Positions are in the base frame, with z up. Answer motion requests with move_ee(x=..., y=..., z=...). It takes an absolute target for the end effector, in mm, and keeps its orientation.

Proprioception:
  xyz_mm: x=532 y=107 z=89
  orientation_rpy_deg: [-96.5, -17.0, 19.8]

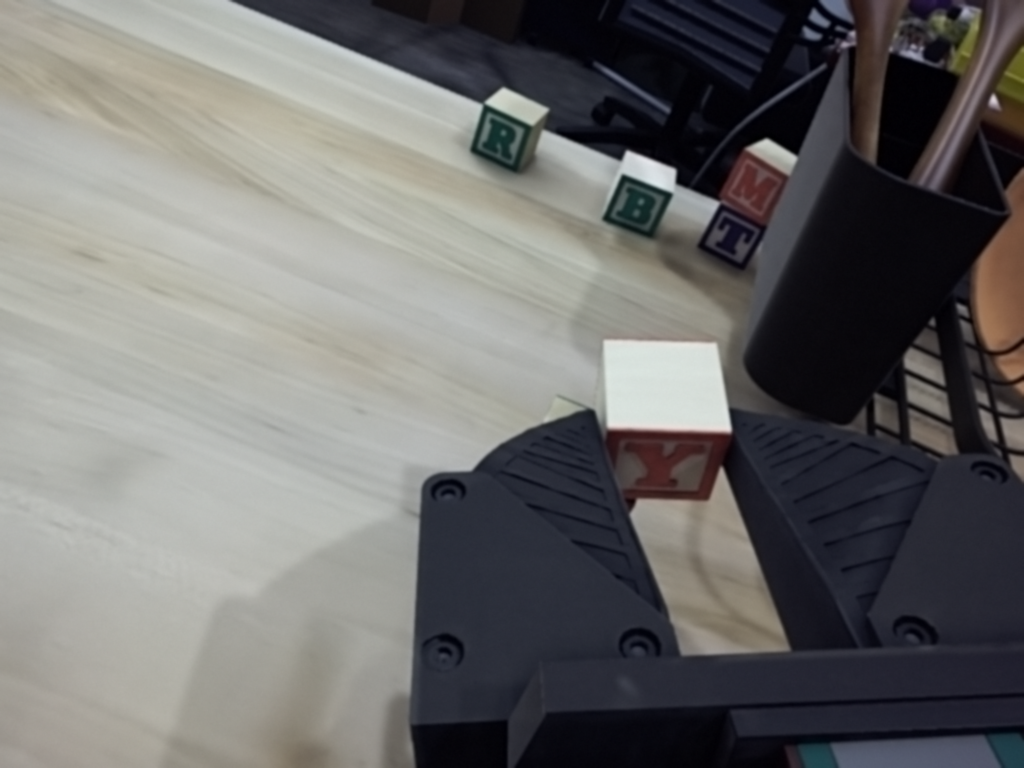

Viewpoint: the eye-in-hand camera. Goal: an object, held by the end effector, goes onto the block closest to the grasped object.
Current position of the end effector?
x=532 y=107 z=89
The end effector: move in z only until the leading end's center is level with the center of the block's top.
move_ee(x=532, y=107, z=82)
